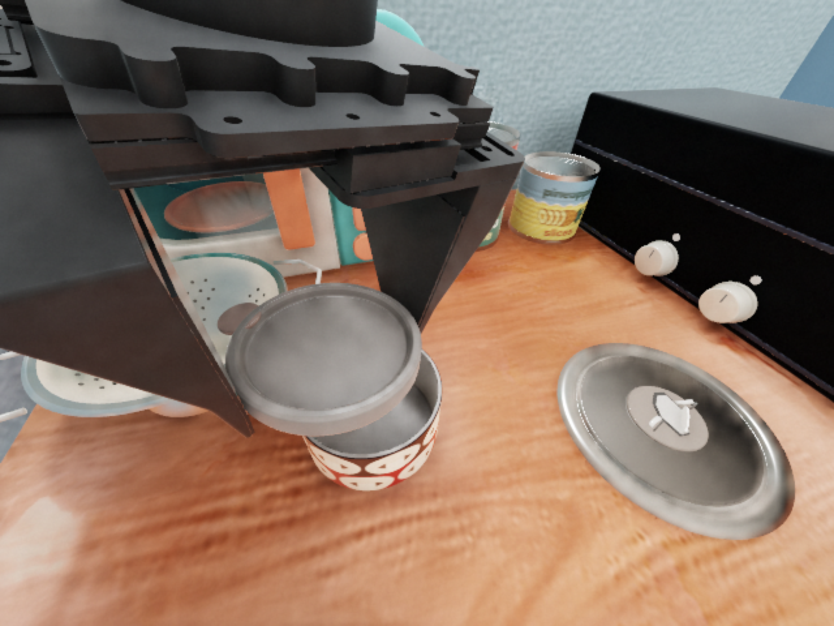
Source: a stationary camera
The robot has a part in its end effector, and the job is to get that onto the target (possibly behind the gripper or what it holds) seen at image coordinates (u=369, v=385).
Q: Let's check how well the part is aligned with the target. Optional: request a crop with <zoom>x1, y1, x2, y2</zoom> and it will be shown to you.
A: <zoom>180, 200, 520, 540</zoom>
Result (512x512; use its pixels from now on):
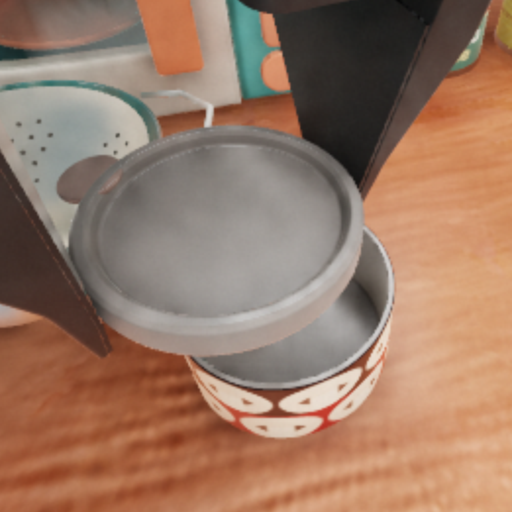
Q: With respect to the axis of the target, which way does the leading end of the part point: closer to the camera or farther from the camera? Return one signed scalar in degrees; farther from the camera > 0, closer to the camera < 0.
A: -1
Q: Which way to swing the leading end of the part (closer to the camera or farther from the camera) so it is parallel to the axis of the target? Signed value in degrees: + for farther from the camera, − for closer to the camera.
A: +1
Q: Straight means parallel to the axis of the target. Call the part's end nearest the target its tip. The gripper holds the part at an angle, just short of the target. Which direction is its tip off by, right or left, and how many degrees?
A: Left, 4 degrees
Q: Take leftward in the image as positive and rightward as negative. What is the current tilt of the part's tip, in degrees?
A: 4°
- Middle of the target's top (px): (284, 279)
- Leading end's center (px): (228, 231)
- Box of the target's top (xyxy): [168, 200, 394, 390]
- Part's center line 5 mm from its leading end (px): (226, 218)
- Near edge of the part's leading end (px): (244, 353)
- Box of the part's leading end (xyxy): [78, 148, 360, 358]
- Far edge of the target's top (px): (267, 201)
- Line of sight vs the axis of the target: 35 deg
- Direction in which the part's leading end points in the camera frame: [-0.09, 0.76, 0.65]
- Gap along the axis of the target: 22.4 mm
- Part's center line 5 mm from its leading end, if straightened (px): (224, 218)
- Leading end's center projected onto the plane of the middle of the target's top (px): (240, 283)
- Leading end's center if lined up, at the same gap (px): (278, 227)
